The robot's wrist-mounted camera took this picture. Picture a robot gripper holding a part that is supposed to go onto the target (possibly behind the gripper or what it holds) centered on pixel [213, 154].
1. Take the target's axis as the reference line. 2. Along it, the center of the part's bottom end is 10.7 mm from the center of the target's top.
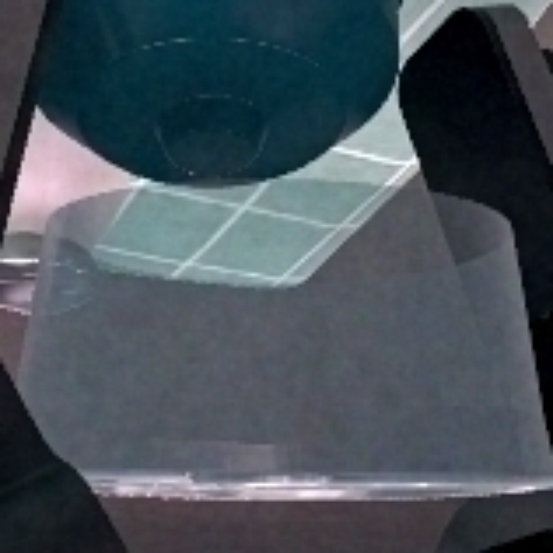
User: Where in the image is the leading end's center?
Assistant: (278, 240)
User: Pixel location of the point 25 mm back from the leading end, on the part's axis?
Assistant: (277, 481)
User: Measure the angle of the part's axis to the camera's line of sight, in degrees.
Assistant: 77°
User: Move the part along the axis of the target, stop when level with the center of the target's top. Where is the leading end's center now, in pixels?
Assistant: (273, 152)
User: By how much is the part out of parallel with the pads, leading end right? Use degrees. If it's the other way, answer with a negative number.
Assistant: 2
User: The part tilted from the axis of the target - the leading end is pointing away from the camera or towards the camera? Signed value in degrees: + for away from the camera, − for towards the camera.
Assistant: -15
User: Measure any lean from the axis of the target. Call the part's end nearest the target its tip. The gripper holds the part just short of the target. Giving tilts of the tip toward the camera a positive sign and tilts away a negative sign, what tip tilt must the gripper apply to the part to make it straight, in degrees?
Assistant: -15°
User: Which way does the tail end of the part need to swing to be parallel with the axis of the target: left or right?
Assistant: Right
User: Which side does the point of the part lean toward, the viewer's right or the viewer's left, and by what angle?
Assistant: The viewer's right, 4°
